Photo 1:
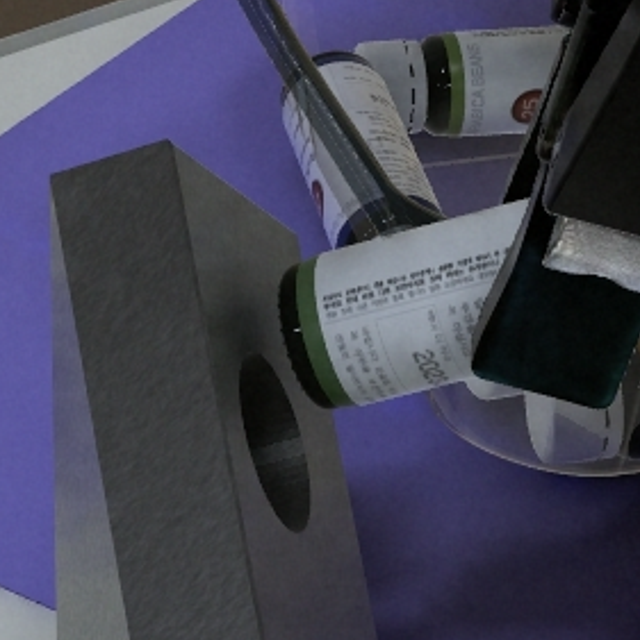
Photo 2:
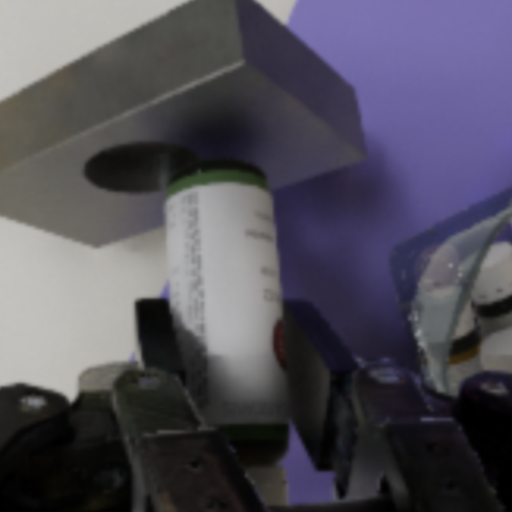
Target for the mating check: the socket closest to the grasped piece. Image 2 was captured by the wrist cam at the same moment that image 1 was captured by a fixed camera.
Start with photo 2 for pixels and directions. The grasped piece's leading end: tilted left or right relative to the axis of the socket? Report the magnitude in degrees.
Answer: right, 1°
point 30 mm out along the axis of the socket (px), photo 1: (464,391)
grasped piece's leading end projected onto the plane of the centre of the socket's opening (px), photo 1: (269,348)
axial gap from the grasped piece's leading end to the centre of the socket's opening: 5 mm
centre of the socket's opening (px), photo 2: (143,169)
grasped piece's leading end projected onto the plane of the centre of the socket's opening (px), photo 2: (214,155)
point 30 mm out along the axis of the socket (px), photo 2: (150,292)
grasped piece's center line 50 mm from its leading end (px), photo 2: (231,397)
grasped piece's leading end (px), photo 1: (300,339)
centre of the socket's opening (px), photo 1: (275,441)
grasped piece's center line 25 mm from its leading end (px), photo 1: (455,300)
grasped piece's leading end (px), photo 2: (216,176)
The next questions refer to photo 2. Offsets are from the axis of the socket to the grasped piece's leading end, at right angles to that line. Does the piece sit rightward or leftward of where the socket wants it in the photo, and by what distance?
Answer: Rightward, 17 mm
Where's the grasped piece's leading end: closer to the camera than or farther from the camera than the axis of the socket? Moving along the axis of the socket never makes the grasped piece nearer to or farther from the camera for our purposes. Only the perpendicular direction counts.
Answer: closer
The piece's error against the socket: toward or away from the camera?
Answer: Toward
